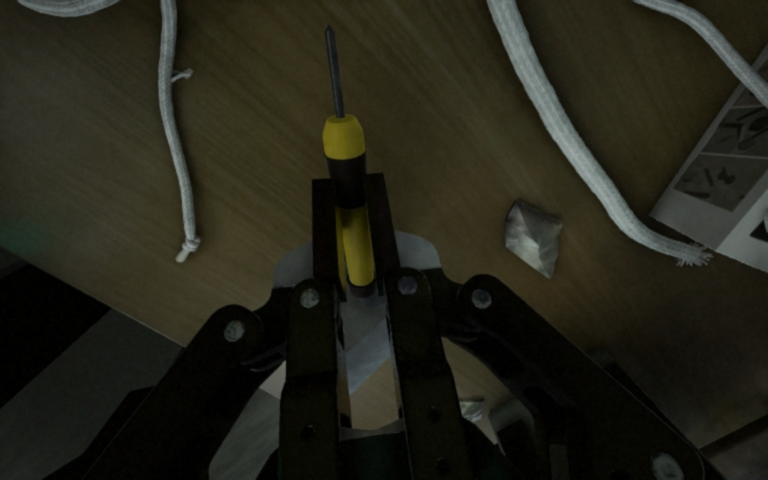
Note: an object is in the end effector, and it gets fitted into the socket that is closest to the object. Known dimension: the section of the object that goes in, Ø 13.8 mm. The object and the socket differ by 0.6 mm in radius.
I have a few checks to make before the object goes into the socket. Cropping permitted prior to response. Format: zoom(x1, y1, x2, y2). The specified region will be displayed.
zoom(290, 180, 440, 330)
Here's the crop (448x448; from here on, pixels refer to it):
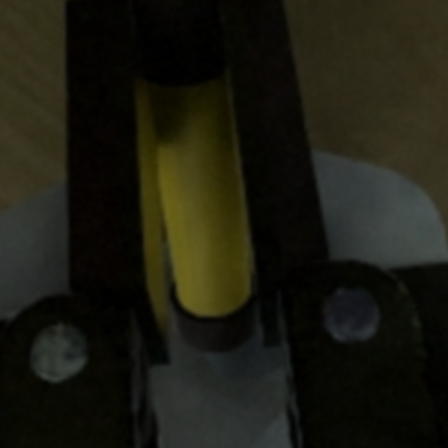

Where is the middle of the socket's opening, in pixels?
(248, 338)

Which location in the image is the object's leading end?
(219, 330)

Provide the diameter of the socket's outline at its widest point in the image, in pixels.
92

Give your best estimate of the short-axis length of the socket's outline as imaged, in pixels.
80

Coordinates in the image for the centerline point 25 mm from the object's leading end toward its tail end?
(204, 209)

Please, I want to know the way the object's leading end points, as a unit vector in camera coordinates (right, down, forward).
[0.05, 0.78, 0.63]

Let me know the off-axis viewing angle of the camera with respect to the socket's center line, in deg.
30

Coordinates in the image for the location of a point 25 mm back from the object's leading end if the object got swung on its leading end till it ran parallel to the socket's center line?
(192, 239)

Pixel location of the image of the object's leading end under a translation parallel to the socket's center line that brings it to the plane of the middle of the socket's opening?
(226, 352)

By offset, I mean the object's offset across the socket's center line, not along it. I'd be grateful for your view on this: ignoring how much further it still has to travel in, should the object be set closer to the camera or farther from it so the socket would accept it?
farther

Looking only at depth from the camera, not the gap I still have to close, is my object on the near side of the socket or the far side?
It's on the near side.

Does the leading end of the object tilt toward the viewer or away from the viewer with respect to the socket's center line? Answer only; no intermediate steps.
toward

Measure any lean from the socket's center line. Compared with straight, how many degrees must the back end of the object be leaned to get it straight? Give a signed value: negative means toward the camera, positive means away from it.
-11°

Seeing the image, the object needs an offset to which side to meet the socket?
The right

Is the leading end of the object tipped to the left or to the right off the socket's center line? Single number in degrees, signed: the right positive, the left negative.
-6

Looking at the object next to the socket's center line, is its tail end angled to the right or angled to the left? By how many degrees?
6° right
